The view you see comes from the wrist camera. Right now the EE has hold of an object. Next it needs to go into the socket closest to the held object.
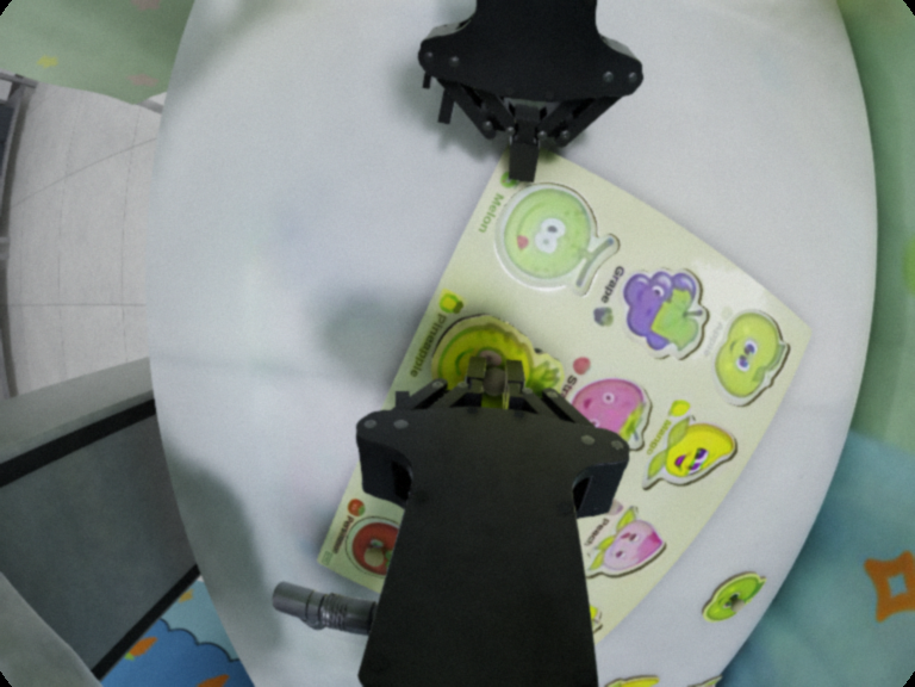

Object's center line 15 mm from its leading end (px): (497, 384)
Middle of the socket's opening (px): (492, 370)
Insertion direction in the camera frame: [0.09, -0.16, 0.98]
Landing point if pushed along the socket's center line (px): (497, 368)
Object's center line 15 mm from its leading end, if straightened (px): (497, 382)
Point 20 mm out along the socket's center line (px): (492, 380)
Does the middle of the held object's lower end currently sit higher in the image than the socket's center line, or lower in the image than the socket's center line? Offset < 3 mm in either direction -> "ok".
ok
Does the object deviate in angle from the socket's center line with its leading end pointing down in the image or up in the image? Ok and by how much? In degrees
Up, 4°
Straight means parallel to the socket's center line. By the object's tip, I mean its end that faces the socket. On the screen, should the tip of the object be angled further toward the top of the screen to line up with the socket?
No
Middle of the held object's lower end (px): (497, 374)
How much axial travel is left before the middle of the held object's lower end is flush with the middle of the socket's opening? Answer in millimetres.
Can't tell exactly from nearly end-on: probably 0 to 20 mm. A side view would settle it.
